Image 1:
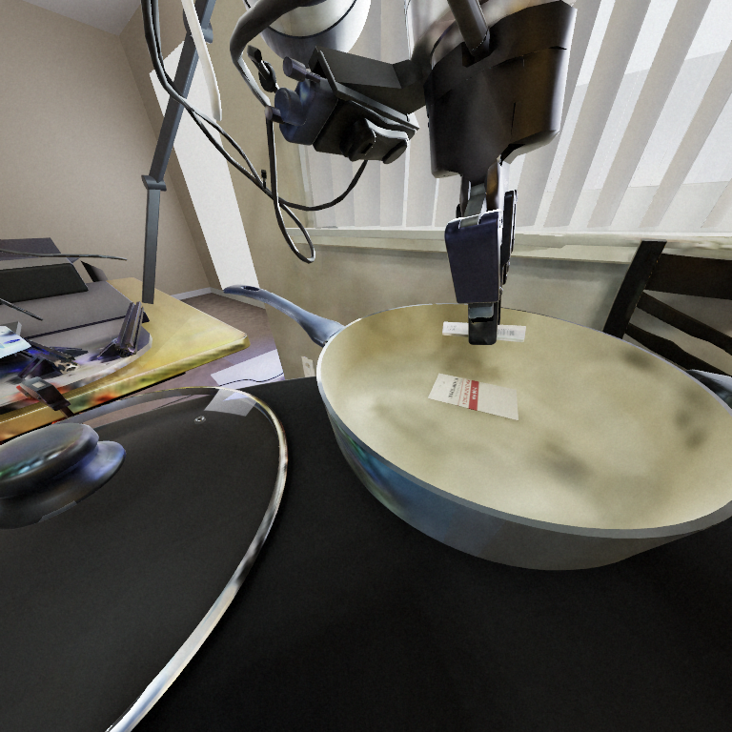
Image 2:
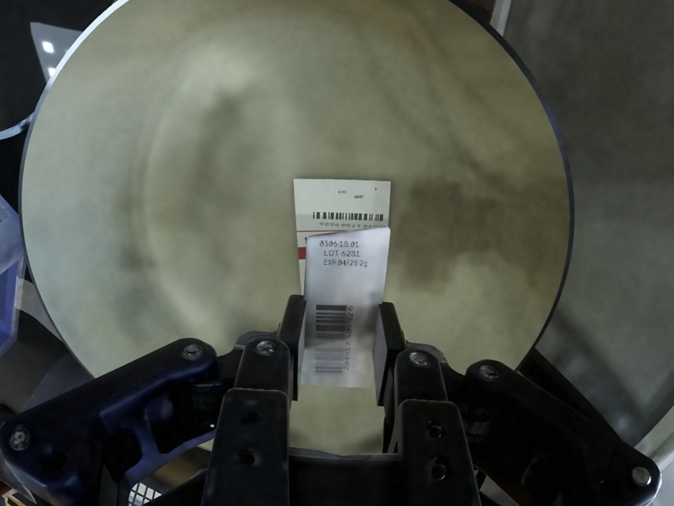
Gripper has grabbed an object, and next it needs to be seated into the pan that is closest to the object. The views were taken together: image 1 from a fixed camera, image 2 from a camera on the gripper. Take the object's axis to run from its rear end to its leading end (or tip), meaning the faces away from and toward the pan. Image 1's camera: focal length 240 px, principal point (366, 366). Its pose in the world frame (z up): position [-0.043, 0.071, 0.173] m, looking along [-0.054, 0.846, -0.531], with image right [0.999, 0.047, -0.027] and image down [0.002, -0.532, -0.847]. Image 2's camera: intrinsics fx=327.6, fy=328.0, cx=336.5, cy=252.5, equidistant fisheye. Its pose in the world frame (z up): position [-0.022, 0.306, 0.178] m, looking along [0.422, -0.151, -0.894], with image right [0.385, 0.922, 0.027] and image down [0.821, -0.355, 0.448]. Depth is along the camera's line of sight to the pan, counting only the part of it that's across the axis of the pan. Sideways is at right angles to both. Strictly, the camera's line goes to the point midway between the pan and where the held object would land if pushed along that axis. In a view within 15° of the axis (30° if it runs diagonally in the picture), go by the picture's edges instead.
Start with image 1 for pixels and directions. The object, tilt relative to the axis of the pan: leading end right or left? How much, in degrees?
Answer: 6° right

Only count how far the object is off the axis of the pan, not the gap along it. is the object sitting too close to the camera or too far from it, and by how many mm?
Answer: too far from the camera, 28.3 mm

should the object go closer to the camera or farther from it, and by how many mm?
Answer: closer to the camera, 28.3 mm
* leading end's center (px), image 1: (479, 332)
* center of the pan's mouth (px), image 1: (480, 353)
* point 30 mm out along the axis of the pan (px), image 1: (489, 320)
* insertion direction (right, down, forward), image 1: [0.03, 0.85, 0.53]
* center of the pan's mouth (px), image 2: (269, 312)
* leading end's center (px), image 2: (339, 314)
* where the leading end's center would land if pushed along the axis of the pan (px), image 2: (339, 303)
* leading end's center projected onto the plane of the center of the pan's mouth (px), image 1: (478, 339)
